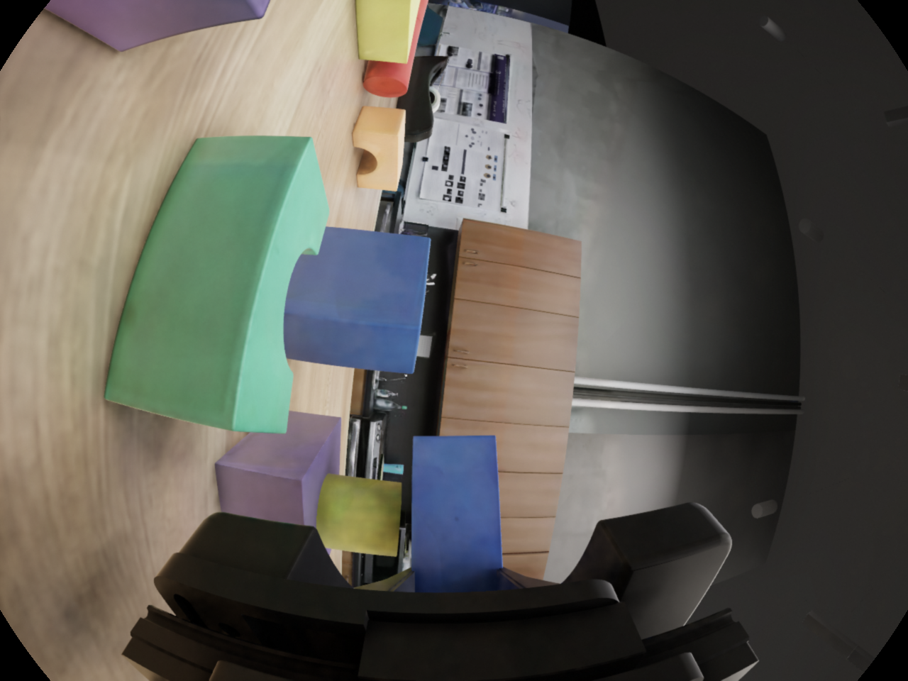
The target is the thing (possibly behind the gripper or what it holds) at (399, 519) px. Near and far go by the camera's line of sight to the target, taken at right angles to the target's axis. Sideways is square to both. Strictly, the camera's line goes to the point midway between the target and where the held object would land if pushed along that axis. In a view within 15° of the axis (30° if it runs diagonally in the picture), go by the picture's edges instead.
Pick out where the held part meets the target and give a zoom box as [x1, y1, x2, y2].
[270, 381, 570, 681]
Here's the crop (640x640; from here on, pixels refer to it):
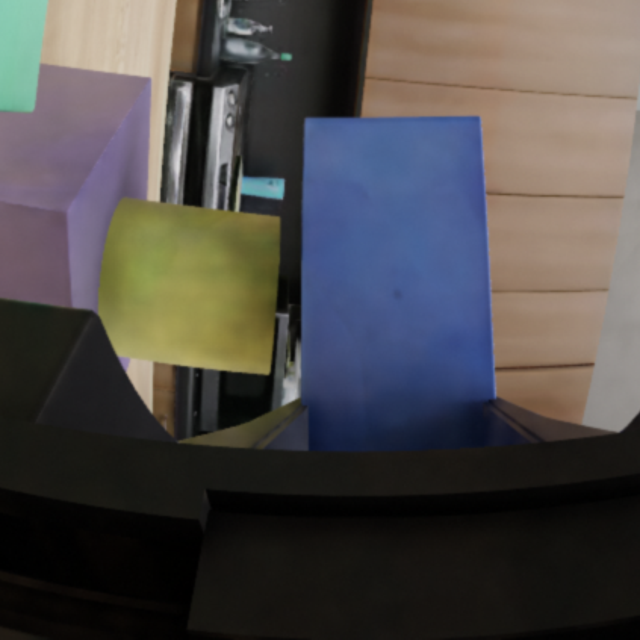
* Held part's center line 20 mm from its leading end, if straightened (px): (401, 311)
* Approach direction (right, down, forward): [-0.99, -0.11, -0.12]
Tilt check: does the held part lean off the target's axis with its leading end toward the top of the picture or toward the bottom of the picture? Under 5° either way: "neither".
neither
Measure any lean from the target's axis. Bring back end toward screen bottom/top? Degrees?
Toward screen bottom, 3.5°
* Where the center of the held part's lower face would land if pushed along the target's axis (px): (274, 304)
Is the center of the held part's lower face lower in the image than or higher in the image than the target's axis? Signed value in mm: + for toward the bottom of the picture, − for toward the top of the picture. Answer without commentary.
+2.1
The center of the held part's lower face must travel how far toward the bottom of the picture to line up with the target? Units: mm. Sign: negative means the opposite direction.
-2.1
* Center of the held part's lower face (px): (317, 307)
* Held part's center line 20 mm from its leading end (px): (402, 307)
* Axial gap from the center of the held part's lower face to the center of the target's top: 10.2 mm
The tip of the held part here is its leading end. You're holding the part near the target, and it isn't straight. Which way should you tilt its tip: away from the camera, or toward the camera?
toward
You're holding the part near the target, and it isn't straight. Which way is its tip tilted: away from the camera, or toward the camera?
away
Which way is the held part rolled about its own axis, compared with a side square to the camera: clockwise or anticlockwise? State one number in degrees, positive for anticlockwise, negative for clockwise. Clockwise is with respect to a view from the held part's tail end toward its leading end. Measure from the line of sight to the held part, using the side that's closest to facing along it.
-1.7
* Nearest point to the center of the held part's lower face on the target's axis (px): (318, 298)
